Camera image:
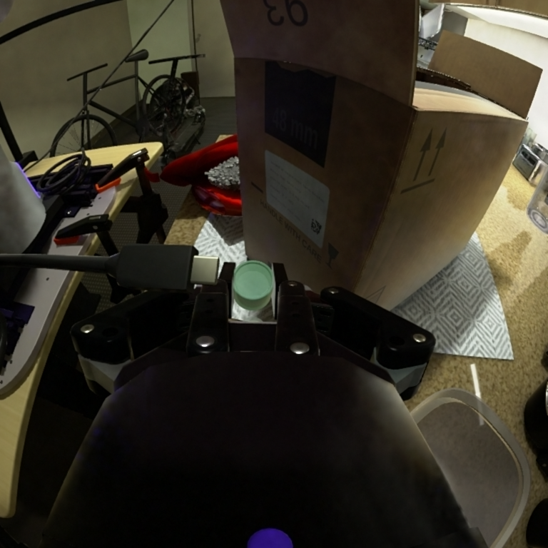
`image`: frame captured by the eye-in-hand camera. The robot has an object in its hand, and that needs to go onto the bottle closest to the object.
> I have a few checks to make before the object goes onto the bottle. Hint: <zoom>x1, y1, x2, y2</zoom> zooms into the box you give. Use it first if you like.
<zoom>180, 250, 290, 360</zoom>
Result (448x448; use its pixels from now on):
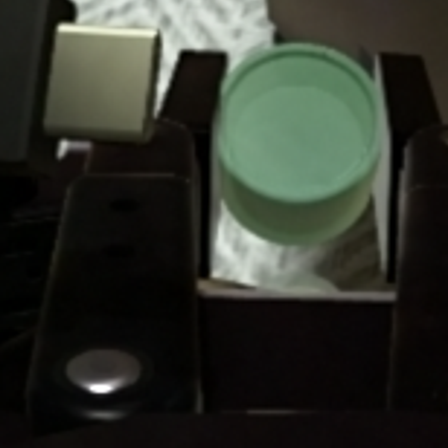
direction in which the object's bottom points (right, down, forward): [-0.10, 0.43, 0.90]
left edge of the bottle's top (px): (242, 321)
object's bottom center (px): (295, 173)
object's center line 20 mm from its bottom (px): (298, 121)
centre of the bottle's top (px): (295, 318)
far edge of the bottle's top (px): (292, 271)
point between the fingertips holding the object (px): (298, 118)
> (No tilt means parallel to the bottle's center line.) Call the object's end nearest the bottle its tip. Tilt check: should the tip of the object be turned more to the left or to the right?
right
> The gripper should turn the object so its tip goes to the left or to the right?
So the tip goes to the right.
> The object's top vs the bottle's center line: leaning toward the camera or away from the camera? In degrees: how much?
toward, 11.7 degrees
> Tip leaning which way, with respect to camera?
Away from the camera.
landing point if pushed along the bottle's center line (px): (301, 277)
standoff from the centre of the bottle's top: 35.0 mm
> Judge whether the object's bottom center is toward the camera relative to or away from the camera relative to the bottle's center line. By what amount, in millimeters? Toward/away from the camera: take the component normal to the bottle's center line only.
away, 8.3 mm
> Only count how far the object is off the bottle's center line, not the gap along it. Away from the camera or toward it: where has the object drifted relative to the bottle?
Away from it
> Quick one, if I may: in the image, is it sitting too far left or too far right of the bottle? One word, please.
right
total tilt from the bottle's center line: 12.0 degrees
